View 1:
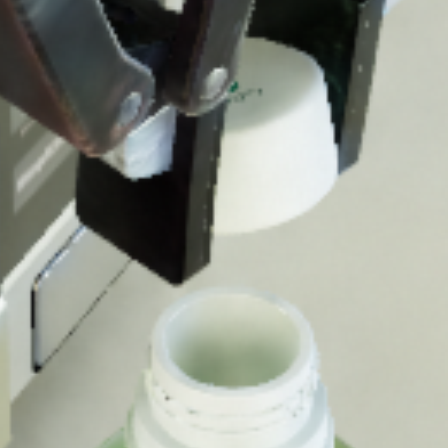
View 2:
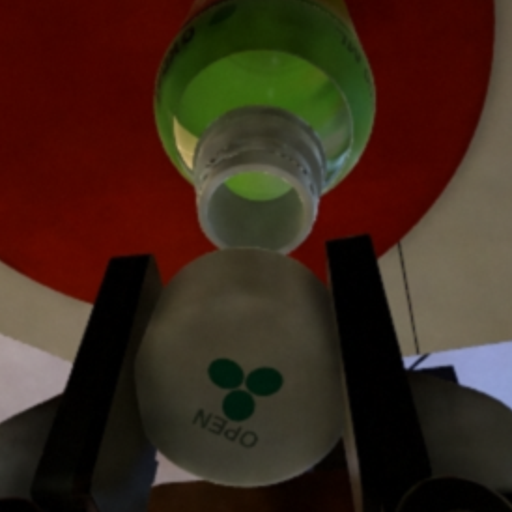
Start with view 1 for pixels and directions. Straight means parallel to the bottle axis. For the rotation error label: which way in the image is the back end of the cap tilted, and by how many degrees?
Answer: Left, 9°
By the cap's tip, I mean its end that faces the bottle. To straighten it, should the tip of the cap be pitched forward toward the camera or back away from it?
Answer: The tip should be pitched back away from the camera.
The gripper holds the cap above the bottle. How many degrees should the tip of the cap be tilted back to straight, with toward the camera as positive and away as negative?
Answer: -11°
